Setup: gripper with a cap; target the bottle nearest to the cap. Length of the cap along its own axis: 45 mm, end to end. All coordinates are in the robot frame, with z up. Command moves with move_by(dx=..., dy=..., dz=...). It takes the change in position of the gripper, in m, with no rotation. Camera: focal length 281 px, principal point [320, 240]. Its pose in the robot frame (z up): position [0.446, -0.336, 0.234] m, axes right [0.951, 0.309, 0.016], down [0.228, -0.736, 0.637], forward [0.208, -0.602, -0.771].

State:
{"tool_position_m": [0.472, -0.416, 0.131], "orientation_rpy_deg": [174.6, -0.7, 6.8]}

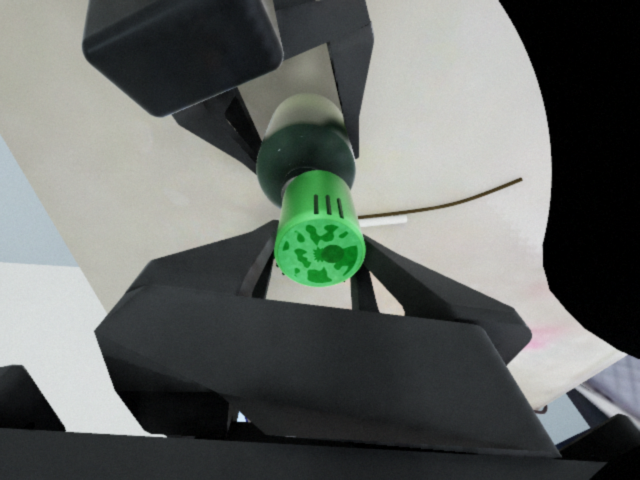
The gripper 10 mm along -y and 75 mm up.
move_by(dx=0.000, dy=-0.010, dz=0.075)
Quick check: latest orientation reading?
[174.6, -0.7, 6.8]
